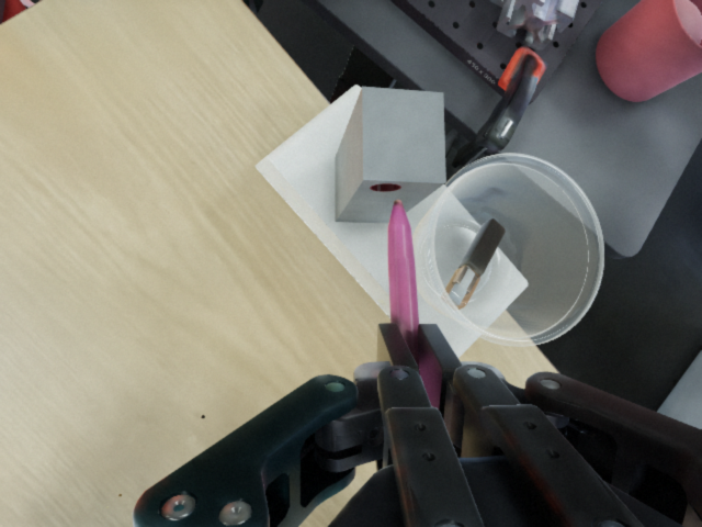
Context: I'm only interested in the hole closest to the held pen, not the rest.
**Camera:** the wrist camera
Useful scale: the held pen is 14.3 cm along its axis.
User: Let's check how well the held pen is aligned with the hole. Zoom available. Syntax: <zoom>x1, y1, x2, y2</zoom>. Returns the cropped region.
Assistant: <zoom>340, 160, 460, 280</zoom>
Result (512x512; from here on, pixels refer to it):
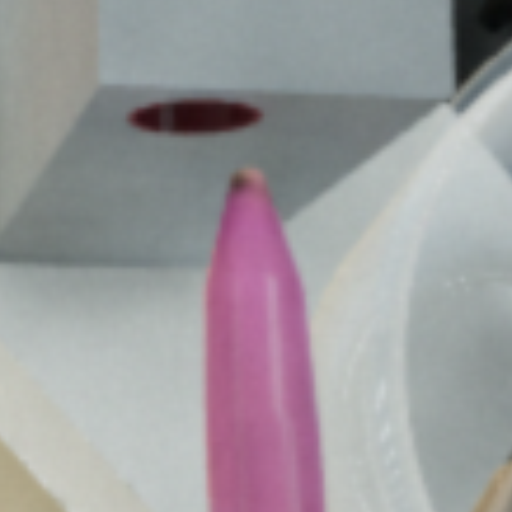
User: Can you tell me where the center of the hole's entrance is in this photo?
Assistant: (194, 117)
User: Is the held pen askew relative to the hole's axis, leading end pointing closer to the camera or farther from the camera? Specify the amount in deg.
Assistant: farther, 14.7°
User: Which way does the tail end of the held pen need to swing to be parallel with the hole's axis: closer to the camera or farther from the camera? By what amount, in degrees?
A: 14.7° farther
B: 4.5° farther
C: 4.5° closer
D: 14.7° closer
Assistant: A
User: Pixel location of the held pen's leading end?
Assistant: (247, 171)
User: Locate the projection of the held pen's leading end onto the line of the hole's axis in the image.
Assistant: (195, 172)
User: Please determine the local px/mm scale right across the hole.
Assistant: 9.9
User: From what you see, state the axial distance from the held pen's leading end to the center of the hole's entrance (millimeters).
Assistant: 5.7 mm
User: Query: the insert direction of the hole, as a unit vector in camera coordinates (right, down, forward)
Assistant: [-0.01, -0.99, 0.11]
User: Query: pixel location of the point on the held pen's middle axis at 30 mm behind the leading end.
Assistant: (263, 451)
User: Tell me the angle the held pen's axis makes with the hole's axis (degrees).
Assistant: 14.8°
